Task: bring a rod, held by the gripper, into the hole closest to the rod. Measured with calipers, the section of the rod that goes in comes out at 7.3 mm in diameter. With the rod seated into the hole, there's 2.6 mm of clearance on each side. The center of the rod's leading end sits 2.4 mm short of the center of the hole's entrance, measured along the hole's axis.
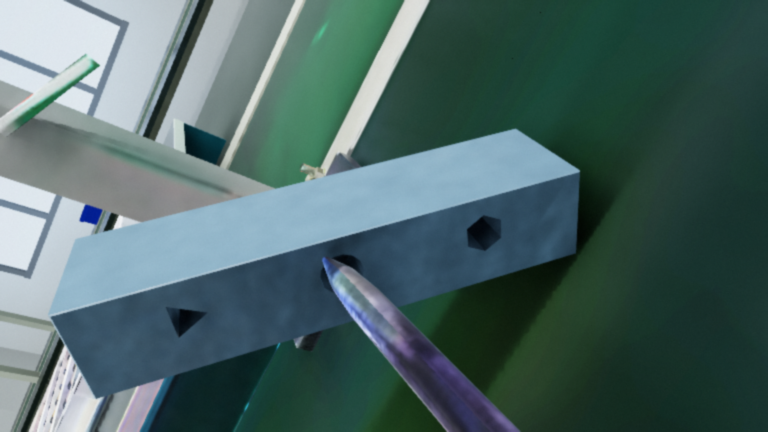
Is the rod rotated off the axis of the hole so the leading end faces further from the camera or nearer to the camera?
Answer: Further
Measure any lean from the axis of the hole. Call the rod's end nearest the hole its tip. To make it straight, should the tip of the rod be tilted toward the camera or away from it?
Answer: The tip should be tilted 3° toward the camera.
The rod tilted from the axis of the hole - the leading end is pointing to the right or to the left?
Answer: Left
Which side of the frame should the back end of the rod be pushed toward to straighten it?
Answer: Left
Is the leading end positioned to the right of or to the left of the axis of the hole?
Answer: Left
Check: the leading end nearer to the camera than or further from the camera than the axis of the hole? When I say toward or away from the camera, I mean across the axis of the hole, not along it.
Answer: Nearer
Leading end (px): (325, 259)
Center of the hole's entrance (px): (342, 274)
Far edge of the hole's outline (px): (348, 290)
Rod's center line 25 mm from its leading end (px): (365, 303)
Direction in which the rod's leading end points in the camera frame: [-0.45, -0.33, 0.83]
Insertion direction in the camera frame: [-0.29, -0.45, 0.85]
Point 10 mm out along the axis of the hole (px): (350, 294)
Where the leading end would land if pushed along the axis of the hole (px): (323, 255)
